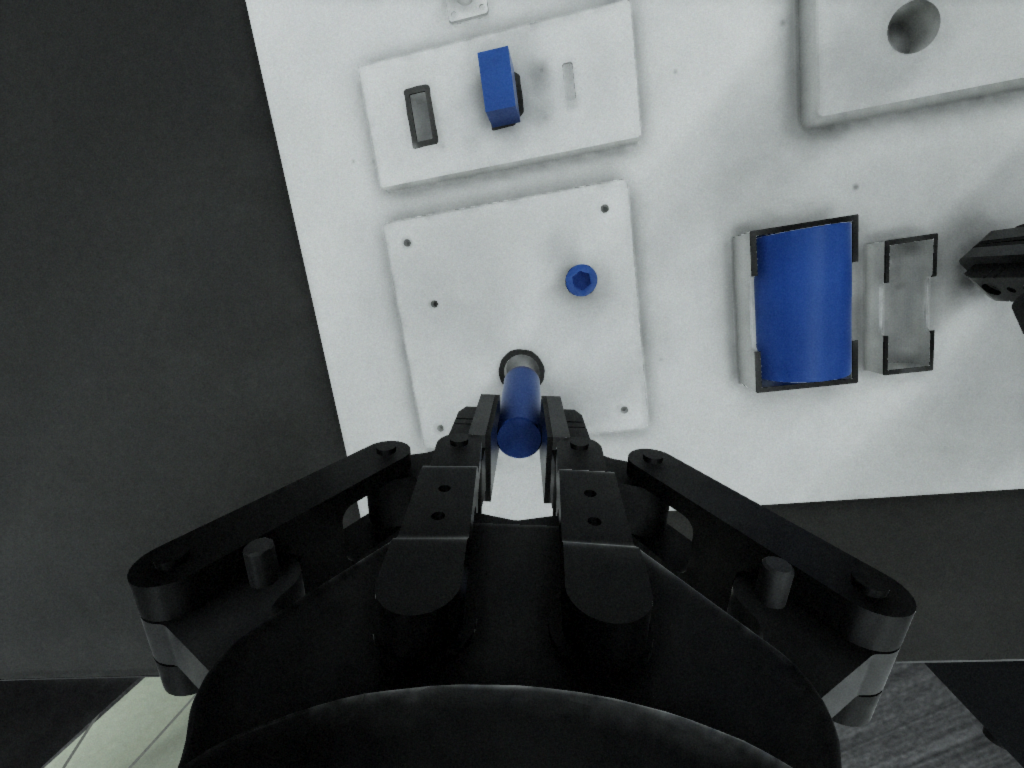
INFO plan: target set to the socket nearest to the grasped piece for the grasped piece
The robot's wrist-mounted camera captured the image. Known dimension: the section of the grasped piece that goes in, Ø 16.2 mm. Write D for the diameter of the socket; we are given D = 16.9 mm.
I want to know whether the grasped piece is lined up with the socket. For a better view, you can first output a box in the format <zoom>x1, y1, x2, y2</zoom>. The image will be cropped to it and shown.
<zoom>450, 290, 600, 440</zoom>
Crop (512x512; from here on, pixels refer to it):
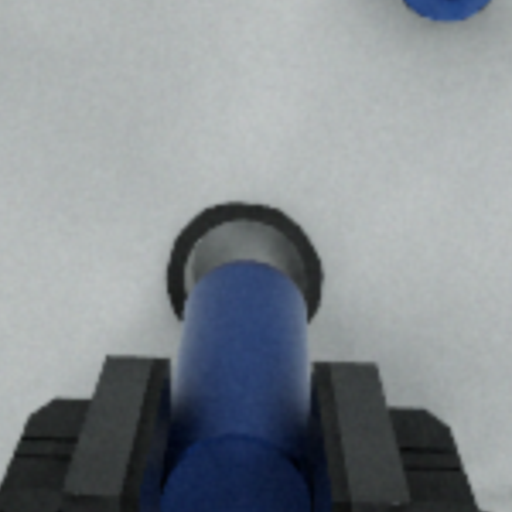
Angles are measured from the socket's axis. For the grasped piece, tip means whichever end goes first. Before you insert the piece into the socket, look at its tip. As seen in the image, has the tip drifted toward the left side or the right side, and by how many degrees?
The left side, 5 degrees
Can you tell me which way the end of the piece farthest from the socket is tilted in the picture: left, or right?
Right
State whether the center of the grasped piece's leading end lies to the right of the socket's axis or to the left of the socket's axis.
Right
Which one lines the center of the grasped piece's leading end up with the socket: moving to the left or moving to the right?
Left
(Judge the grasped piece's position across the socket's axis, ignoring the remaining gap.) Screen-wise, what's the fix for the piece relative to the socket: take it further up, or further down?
Take it further up on the screen.
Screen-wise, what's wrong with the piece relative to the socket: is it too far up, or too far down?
It's too far down on the screen.
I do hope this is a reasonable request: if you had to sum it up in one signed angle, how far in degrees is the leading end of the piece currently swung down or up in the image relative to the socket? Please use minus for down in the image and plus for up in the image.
+11°
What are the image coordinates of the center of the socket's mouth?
(244, 281)
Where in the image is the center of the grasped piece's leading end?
(245, 316)
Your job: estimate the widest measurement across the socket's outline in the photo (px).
123 px
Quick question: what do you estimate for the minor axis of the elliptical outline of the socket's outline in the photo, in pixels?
119 px
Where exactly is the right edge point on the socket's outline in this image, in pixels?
(306, 282)
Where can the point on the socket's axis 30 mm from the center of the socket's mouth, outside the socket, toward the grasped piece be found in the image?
(215, 325)
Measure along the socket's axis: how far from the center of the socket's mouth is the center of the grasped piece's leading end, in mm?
Unclear from nearly end-on: probably 8 to 30 mm. A look from the side would settle it.
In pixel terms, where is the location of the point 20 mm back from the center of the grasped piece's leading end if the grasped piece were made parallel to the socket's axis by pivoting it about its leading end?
(226, 350)
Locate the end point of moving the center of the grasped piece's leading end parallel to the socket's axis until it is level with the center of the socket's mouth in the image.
(255, 298)
